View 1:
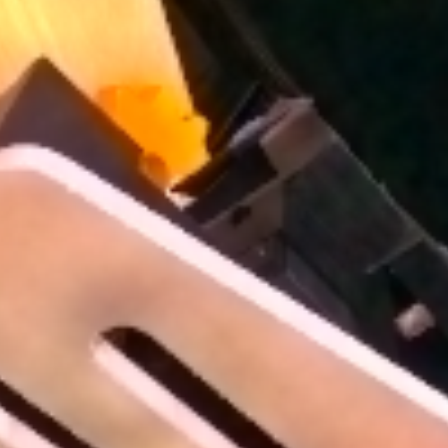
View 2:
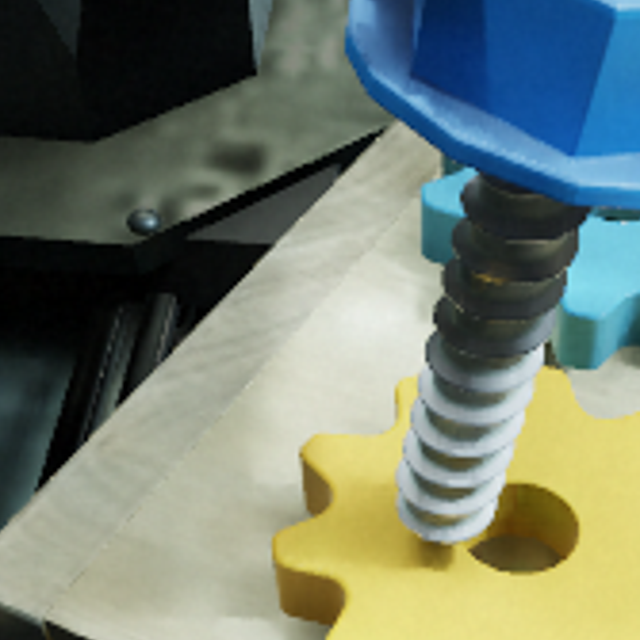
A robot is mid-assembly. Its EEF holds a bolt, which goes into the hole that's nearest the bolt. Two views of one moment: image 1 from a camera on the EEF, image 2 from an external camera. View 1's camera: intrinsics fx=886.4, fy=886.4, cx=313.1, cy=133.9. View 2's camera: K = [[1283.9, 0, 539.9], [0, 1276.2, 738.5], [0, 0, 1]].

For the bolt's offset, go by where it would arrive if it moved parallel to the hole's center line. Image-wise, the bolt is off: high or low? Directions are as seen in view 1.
Low

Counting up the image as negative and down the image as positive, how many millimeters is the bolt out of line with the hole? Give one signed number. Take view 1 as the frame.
+4.2 mm

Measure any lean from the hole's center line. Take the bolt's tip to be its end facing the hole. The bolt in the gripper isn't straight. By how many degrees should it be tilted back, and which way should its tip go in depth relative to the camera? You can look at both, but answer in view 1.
11°, tip toward the camera

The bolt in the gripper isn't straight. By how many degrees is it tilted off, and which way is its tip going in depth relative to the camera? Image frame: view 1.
11°, tip away from the camera

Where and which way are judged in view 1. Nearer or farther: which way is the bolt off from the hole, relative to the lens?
Farther
